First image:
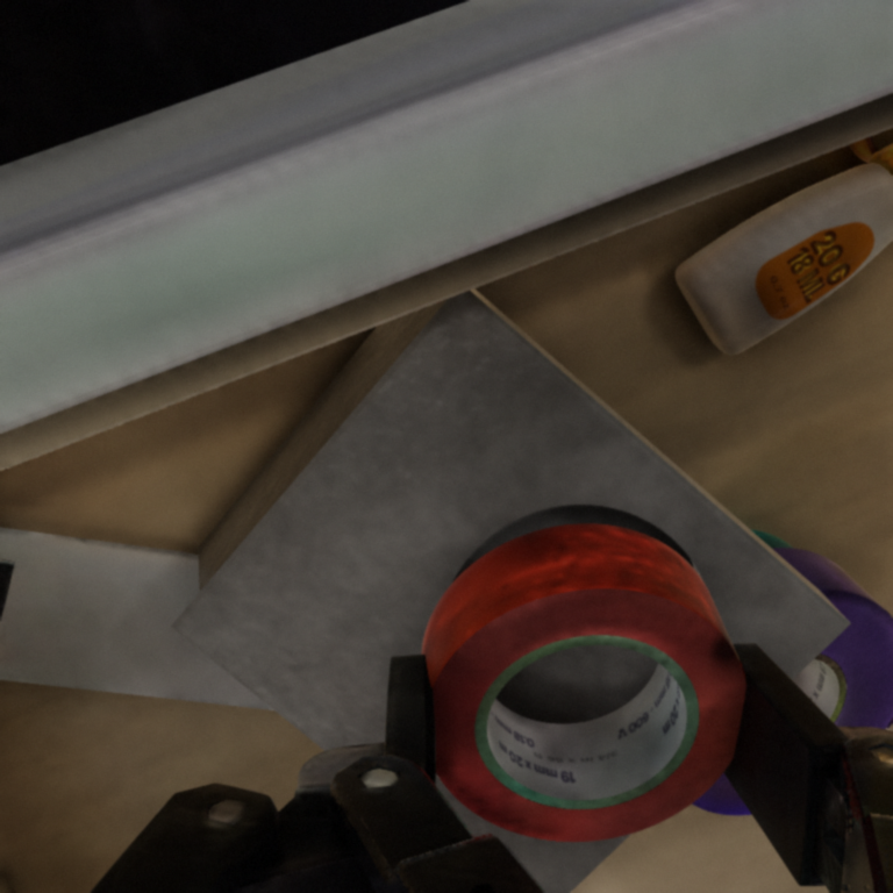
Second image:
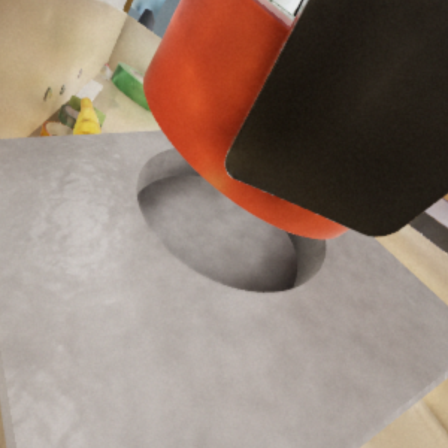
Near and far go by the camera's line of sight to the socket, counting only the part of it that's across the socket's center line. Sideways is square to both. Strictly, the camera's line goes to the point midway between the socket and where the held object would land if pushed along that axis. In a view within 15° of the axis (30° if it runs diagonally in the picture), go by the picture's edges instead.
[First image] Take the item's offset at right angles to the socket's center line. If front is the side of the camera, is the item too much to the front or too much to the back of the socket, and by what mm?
Too much to the front, 5 mm.
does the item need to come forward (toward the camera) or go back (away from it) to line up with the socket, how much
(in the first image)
back, 5 mm
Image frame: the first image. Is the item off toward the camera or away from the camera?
toward the camera
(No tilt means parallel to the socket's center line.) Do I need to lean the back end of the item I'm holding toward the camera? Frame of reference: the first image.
Yes.
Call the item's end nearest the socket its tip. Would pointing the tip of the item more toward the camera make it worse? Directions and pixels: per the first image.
Yes
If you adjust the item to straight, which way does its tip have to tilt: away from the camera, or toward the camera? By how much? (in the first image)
Away from the camera, 13 degrees
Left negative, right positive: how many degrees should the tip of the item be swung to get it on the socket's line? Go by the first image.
4°
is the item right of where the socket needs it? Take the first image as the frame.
no
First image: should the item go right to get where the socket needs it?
yes
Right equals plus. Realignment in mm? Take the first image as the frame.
2 mm
